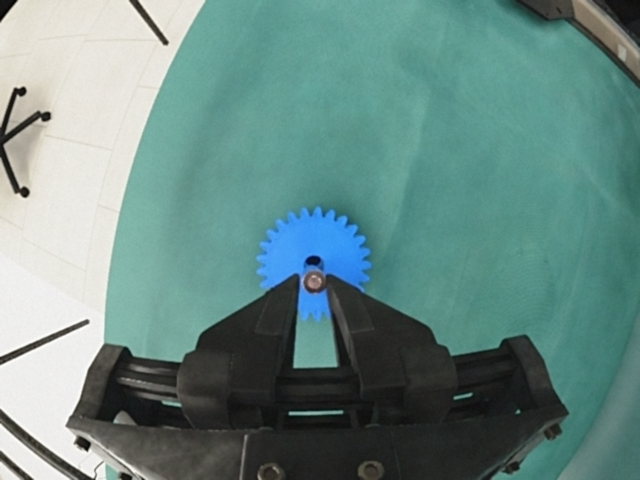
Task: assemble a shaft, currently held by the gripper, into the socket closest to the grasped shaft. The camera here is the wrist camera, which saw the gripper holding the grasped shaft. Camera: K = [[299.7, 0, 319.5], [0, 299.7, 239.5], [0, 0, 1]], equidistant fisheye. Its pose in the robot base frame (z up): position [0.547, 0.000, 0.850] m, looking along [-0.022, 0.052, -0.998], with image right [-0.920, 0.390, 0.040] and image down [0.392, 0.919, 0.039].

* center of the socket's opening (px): [314, 265]
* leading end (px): [311, 274]
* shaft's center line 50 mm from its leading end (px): [314, 282]
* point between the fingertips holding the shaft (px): [312, 278]
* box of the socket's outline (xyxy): [304, 255, 323, 275]
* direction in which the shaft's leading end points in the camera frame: [-0.05, 0.04, 1.00]
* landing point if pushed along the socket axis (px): [311, 270]

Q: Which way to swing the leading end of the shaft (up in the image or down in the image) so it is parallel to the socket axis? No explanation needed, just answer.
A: up

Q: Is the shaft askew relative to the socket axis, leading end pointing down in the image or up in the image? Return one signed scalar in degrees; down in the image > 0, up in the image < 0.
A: 4.5

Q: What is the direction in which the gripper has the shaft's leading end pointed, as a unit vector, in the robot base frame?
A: [0.04, 0.07, -1.00]

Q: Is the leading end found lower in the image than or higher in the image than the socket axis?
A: lower

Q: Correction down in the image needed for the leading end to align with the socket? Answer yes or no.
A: no

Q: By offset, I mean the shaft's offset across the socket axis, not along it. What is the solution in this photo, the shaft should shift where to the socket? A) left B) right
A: B

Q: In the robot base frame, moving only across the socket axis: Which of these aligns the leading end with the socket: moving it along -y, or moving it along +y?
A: -y

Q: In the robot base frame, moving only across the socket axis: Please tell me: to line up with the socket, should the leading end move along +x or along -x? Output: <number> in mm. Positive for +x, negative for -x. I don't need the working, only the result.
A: -3

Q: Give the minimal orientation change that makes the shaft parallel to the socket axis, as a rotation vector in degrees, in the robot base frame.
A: [-4, 2, 0]
